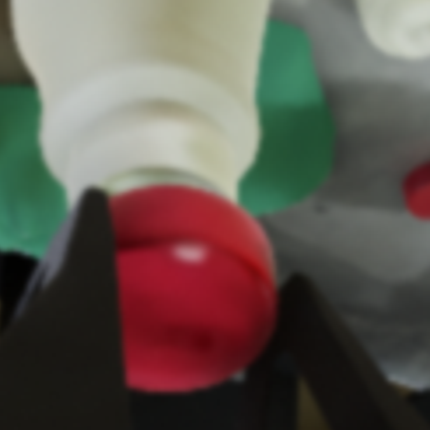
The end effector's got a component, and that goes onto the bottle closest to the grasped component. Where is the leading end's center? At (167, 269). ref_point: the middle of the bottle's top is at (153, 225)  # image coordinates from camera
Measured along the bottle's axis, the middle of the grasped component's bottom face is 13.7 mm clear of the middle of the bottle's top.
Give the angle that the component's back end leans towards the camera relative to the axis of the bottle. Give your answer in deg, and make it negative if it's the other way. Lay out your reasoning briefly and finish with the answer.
If it were straight, the component would be seen about 54° from end-on
It's seen about 41° from end-on
Its back end leans 54 - 41 = 13° closer to the camera, so its leading end points farther from the camera
So: 13

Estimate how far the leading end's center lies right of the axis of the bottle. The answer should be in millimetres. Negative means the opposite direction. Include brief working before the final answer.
Leading end at (167, 269), bottle at (153, 225)
Gap along the axis ≈ 13.7 mm
Pushed straight on, it lands at (164, 211)
Its miss has a component of 11.2 px right
Scale that way ≈ 5.2 px/mm
Offset = 11.2 / 5.2 = 2.2 mm
So: 2.2

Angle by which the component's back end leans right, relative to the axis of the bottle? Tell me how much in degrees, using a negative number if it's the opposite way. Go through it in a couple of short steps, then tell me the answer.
Leading end at (167, 269)
10 mm back along its center line: (167, 307)
If it were straight, that would be at (169, 315)
The difference has a component of 1.7 px left
At about 5.75 px/mm, that's 1.7 / 5.75 = 0.3 mm
Its back end leans asin(0.3 / 10) = 2° that way, so its leading end points right
So: -2

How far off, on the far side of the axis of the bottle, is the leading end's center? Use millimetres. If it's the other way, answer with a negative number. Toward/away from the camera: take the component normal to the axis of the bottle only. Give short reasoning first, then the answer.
Leading end at (167, 269), bottle at (153, 225)
Gap along the axis ≈ 13.7 mm
Pushed straight on, it lands at (164, 211)
Its miss has a component of 14.0 px closer to the camera
Scale that way ≈ 3.3 px/mm
Offset = 14.0 / 3.3 = 4.2 mm
So: -4.2
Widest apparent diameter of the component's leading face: 211 px
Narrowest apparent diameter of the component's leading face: 159 px
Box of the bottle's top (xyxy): [68, 167, 238, 275]
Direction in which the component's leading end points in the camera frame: [-0.03, -0.58, 0.81]
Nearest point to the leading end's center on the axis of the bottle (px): (156, 283)
